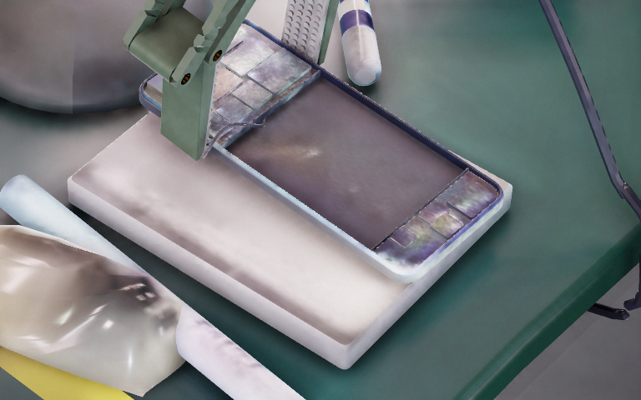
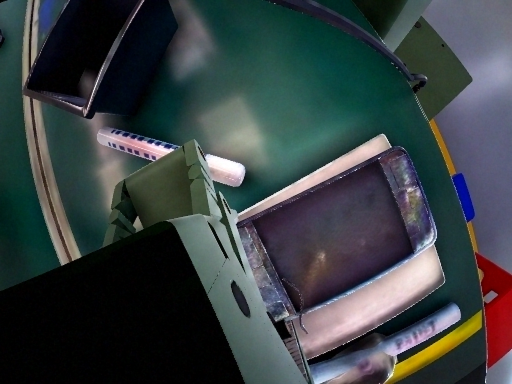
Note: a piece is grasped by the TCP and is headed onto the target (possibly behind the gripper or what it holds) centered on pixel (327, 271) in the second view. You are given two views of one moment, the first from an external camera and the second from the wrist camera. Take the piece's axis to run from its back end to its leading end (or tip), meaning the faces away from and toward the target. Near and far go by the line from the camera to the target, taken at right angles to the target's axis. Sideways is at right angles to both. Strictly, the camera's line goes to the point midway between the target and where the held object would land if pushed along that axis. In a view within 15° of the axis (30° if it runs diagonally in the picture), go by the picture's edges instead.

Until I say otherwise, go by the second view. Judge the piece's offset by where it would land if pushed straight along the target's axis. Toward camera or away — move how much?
20.2 mm away from the camera.

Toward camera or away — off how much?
20.2 mm toward the camera.

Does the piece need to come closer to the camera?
No.

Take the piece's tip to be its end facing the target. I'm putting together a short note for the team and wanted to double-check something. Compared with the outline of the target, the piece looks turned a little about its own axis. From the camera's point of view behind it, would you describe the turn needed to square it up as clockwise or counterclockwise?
Counterclockwise

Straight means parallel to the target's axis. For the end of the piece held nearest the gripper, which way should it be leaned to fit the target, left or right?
left
